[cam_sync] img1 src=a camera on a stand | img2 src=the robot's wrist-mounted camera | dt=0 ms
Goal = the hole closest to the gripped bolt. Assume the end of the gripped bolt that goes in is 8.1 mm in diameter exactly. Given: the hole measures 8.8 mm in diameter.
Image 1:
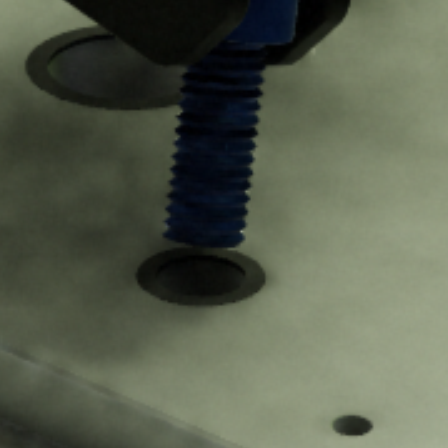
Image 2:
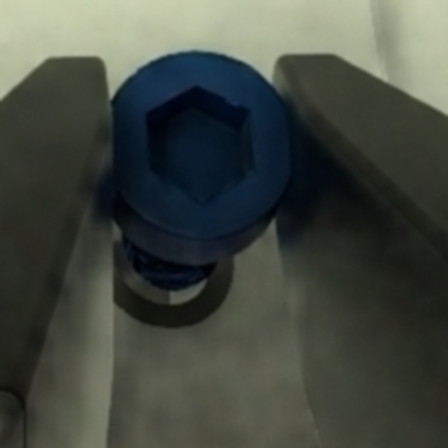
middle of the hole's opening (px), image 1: (201, 275)
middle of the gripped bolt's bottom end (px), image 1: (203, 240)
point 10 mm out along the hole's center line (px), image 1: (202, 184)
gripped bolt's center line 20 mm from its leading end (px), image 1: (227, 37)
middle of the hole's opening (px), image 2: (162, 251)
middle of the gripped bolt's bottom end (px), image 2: (172, 239)
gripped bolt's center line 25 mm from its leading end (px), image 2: (195, 155)
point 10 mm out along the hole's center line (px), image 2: (208, 208)
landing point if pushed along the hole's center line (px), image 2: (156, 254)
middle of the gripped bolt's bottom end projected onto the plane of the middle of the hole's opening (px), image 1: (202, 273)
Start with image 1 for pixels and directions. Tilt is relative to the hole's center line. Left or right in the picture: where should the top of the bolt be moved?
Left
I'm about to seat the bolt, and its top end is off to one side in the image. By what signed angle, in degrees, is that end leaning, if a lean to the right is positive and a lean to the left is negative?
6°
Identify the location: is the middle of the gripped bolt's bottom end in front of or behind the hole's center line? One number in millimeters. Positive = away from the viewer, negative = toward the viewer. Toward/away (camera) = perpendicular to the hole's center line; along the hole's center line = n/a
+0.6
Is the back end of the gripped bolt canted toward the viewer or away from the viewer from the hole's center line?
away
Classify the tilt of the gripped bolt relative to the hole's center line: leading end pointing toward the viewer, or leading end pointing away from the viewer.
toward
